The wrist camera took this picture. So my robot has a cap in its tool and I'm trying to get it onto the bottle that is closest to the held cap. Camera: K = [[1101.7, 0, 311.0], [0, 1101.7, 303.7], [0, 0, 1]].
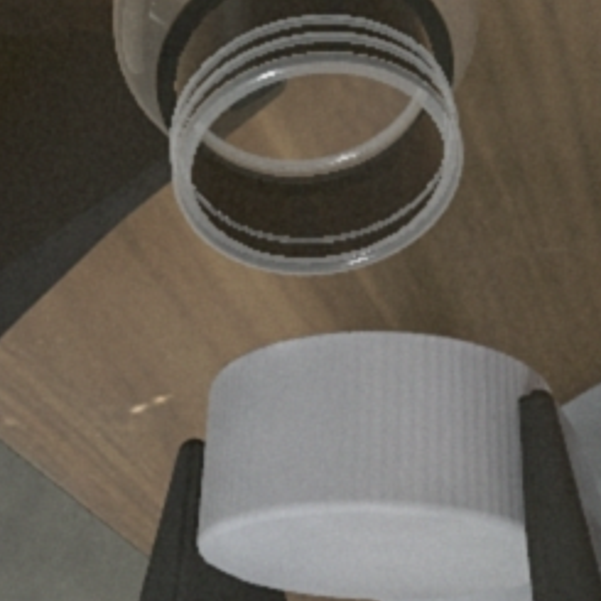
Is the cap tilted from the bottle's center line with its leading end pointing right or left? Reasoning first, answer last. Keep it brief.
Leading end at [370, 396]
10 mm back along its center line: [368, 485]
If it were straight, that would be at [382, 474]
The difference has a component of 14.9 px left
At about 9.57 px/mm, that's 14.9 / 9.57 = 1.6 mm
Its tail end leans asin(1.6 / 10) = 9° that way, so its leading end points right
=> right
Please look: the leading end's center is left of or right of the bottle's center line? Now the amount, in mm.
2.1 mm right
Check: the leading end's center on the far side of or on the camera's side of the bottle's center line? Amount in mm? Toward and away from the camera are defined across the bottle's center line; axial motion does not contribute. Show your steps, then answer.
Leading end at [370, 396], bottle at [319, 180]
Gap along the axis ≈ 20.5 mm
Pushed straight on, it lands at [349, 260]
Its miss has a component of 83.6 px away from the camera
Scale that way ≈ 6.04 px/mm
Offset = 83.6 / 6.04 = 13.8 mm
=> 13.8 mm to the far side
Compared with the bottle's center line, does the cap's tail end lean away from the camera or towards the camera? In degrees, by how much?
13° away
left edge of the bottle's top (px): [174, 202]
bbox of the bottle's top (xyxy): [172, 60, 464, 279]
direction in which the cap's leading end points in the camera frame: [0.04, -0.89, 0.45]
